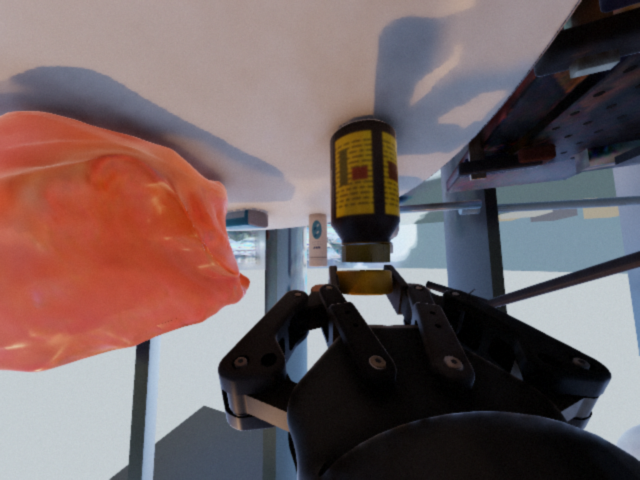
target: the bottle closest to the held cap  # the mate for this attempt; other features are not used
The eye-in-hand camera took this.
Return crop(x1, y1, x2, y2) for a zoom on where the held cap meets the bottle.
crop(310, 210, 420, 320)
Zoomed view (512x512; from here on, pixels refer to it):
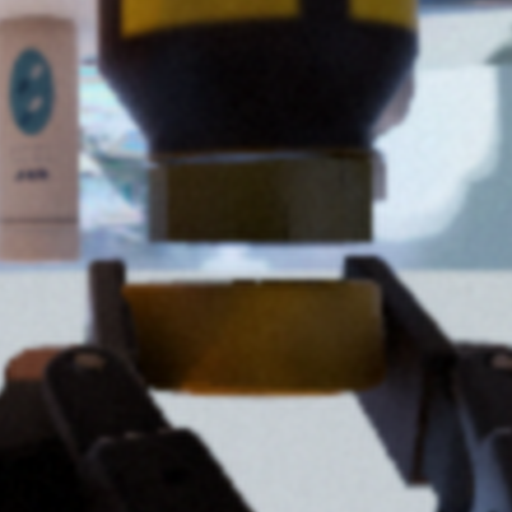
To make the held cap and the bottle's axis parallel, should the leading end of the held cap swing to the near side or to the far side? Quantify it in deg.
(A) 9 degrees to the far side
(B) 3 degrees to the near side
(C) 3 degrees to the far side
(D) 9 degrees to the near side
B
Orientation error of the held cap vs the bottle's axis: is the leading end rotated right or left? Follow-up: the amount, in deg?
0 degrees
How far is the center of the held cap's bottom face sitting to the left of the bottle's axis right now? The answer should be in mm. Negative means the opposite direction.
+2
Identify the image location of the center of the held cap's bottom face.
(245, 279)
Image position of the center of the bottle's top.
(258, 243)
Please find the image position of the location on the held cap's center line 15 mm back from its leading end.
(247, 373)
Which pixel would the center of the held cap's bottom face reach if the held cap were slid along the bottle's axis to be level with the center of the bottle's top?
(244, 243)
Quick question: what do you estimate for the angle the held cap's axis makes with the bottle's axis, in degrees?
3 degrees
